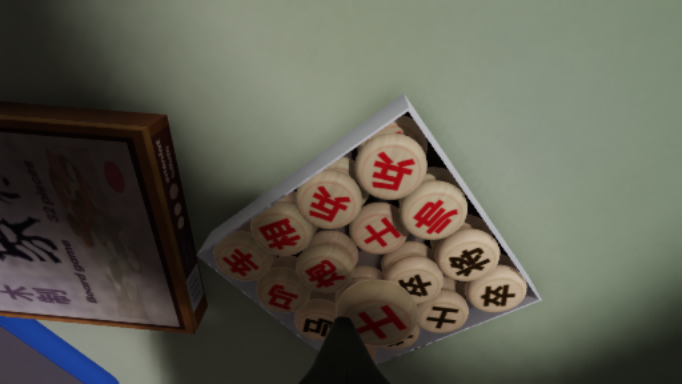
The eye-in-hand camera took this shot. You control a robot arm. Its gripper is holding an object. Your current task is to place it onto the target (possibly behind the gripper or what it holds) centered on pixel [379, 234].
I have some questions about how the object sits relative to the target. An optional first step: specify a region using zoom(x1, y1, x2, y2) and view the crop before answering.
zoom(300, 160, 470, 330)
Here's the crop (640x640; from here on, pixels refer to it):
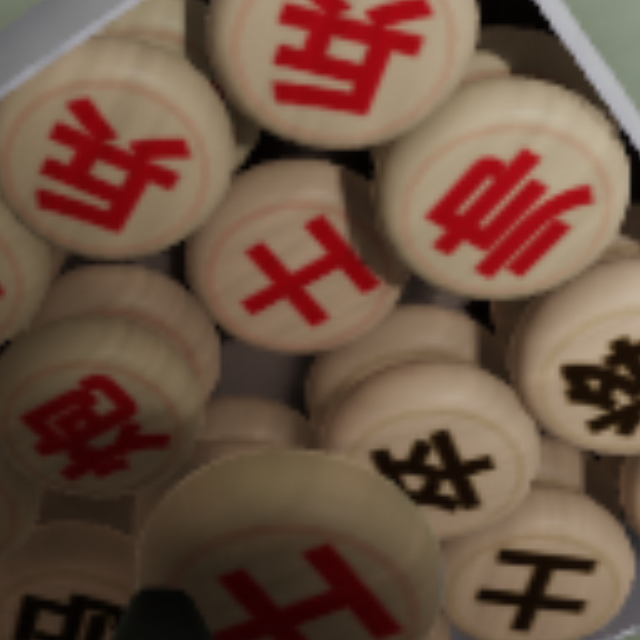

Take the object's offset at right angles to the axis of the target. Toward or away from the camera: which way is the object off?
Toward the camera

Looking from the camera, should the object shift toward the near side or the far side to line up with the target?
Far side

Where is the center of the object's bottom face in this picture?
[287, 539]

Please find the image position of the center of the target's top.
[298, 279]

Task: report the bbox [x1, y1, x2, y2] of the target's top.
[192, 191, 405, 359]

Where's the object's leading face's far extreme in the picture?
[293, 631]

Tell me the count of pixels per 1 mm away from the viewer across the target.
6.7

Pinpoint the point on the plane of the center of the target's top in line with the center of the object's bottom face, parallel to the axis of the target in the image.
[277, 268]

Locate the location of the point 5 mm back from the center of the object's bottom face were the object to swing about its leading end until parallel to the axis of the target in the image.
[289, 586]
